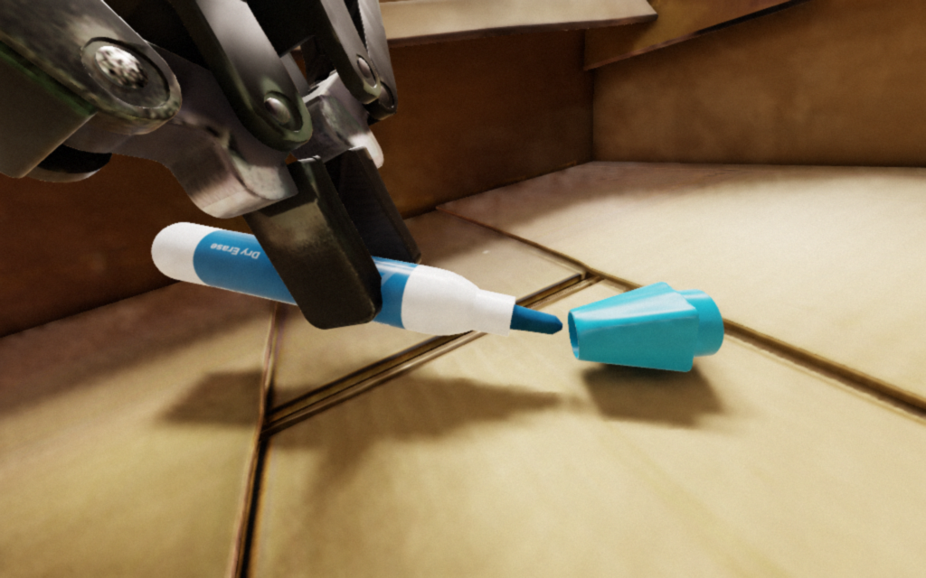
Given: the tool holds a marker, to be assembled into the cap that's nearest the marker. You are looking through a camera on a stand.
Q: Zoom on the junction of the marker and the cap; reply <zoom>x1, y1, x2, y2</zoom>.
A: <zoom>410, 260, 580, 430</zoom>
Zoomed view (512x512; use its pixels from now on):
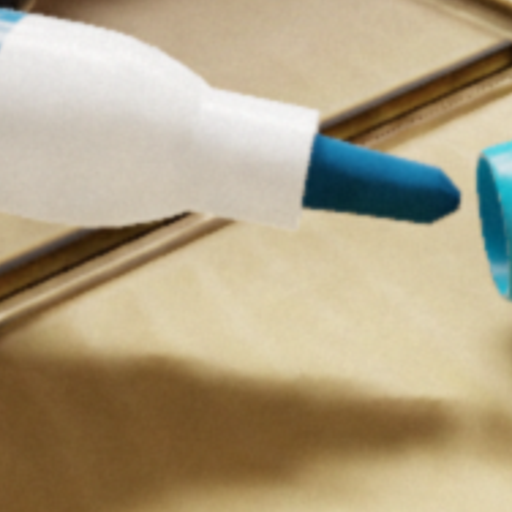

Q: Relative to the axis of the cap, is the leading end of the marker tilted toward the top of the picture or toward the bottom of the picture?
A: down

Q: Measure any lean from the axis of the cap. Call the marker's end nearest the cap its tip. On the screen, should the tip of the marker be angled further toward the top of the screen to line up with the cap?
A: Yes

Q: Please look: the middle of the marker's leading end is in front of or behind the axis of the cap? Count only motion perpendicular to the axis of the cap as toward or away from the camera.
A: in front
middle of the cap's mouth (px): (492, 224)
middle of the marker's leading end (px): (459, 201)
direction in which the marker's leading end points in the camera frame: [0.96, 0.18, -0.21]
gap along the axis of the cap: 2.5 mm
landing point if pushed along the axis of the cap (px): (492, 197)
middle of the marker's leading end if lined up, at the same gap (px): (460, 228)
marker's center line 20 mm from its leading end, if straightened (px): (209, 227)
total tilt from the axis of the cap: 18°
